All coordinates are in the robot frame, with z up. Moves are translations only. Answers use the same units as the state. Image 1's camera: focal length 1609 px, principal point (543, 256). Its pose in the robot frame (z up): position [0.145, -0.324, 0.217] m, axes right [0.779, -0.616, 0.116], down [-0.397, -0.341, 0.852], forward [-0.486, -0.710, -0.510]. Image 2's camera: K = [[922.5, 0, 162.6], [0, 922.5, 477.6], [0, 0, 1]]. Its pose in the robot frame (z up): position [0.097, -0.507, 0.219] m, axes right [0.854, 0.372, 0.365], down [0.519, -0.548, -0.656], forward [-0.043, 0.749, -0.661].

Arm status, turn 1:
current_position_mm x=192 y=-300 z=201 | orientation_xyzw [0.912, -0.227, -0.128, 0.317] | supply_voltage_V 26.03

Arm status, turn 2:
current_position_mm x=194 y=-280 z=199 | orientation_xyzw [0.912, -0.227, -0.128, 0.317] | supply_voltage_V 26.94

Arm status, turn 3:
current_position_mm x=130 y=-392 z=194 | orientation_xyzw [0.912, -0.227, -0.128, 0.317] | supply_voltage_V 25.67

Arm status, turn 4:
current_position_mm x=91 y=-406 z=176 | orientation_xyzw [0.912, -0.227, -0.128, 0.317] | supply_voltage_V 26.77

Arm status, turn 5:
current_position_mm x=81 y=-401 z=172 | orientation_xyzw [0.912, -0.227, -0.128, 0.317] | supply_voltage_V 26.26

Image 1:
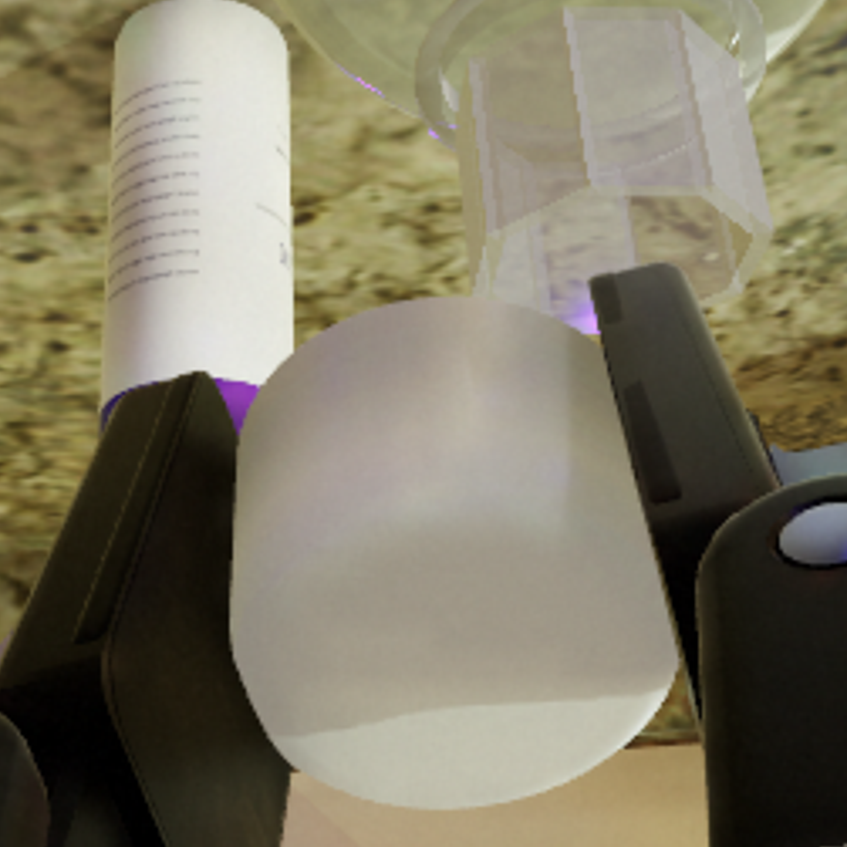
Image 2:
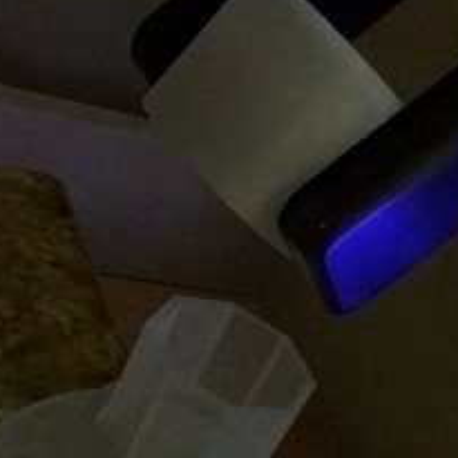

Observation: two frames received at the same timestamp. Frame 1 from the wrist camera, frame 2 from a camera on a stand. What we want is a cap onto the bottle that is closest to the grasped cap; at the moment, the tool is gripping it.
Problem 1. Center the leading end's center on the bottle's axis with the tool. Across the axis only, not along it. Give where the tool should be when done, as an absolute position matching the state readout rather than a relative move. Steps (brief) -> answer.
Now at x=81 y=-401 z=172
Move by x=11 y=-9 z=0
x: 81 + 11 = 92
y: -401 - 9 = -410
z: 172 + 0 = 172
Answer: x=92 y=-410 z=172

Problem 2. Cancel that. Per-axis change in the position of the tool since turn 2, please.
x=-113 y=-121 z=-27

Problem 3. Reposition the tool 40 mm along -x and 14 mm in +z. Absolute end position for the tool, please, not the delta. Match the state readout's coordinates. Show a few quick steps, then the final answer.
Now at x=81 y=-401 z=172
Move by x=-40 y=0 z=14
x: 81 - 40 = 41
y: -401 + 0 = -401
z: 172 + 14 = 186
Answer: x=41 y=-401 z=186
